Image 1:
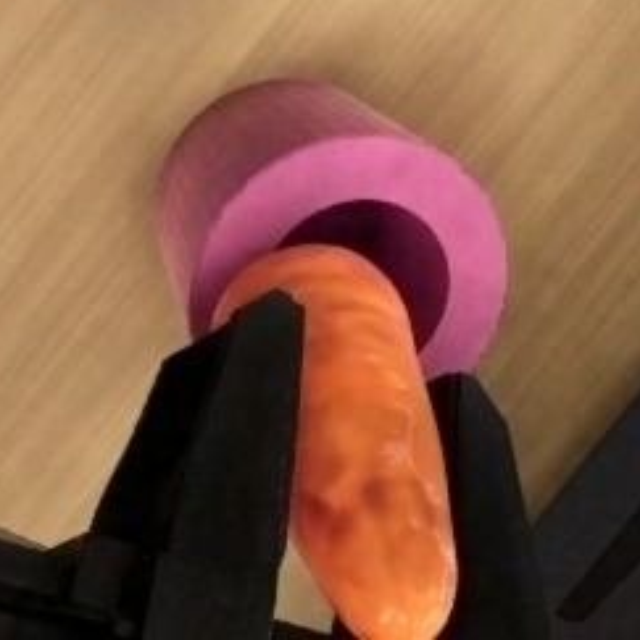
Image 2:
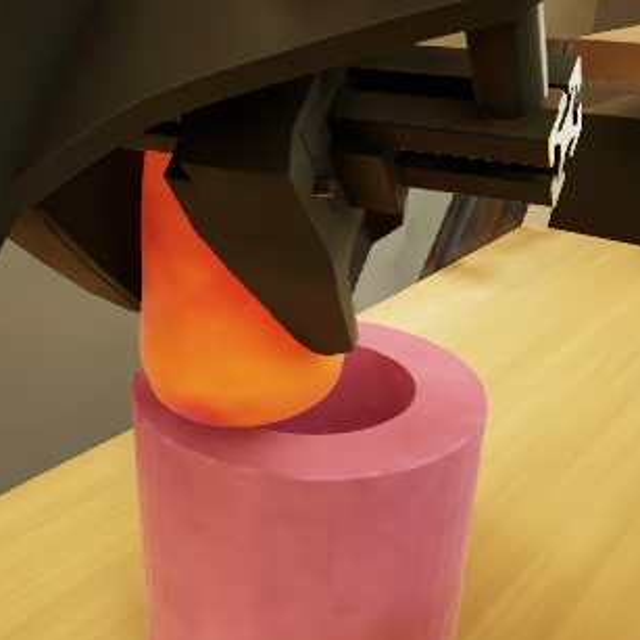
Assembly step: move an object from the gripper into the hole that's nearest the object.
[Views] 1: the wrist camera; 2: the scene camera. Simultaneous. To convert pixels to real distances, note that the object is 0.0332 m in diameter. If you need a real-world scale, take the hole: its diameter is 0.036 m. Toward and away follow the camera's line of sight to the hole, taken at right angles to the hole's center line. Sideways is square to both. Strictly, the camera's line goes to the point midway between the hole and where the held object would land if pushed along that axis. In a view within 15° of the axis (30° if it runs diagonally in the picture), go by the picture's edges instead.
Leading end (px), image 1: [302, 319]
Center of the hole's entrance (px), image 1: [355, 296]
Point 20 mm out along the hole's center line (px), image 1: [398, 350]
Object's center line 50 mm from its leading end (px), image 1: [389, 570]
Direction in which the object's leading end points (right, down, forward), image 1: [-0.17, -0.38, 0.91]
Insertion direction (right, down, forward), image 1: [-0.24, -0.22, 0.95]
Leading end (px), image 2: [245, 372]
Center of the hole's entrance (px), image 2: [308, 381]
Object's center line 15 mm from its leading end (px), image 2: [239, 293]
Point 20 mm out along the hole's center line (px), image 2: [312, 267]
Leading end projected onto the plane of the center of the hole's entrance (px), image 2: [245, 386]
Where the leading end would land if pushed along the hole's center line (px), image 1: [298, 312]

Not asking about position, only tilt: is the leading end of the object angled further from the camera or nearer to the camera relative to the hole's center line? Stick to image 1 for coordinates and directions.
Nearer

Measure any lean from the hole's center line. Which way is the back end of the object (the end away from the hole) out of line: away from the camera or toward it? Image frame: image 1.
Away from the camera

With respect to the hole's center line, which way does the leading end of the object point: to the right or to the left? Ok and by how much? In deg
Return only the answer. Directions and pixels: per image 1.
Right, 8 degrees

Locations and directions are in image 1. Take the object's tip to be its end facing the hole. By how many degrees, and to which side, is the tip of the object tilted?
8° to the right
